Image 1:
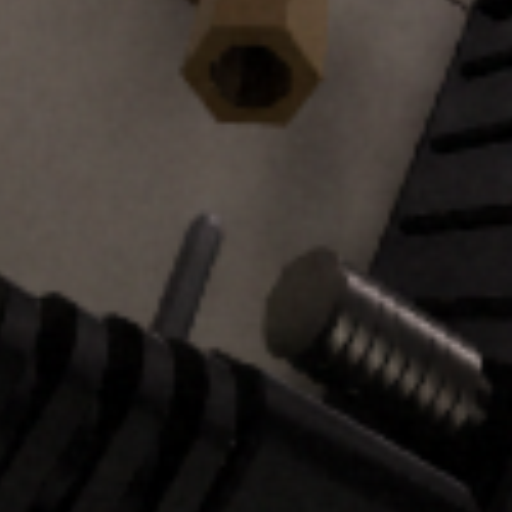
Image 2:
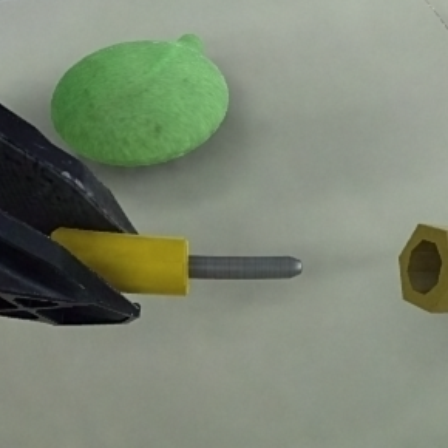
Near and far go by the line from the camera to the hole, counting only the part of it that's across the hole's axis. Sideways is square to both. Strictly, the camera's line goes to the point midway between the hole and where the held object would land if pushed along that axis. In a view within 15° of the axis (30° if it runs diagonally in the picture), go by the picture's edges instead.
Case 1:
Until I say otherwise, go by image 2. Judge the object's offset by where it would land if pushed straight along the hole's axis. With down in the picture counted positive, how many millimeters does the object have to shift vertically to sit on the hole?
-3 mm
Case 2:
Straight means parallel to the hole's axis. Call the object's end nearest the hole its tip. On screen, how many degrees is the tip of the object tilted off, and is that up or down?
9°, up
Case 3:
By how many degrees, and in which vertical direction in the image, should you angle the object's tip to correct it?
9° down
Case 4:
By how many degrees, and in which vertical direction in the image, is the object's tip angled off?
9° up
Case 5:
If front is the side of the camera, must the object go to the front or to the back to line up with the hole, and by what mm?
To the front, 4 mm.
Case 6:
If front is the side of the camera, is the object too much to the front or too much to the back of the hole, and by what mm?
Too much to the back, 4 mm.
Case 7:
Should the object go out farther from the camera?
No
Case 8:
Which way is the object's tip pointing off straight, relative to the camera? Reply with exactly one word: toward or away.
toward
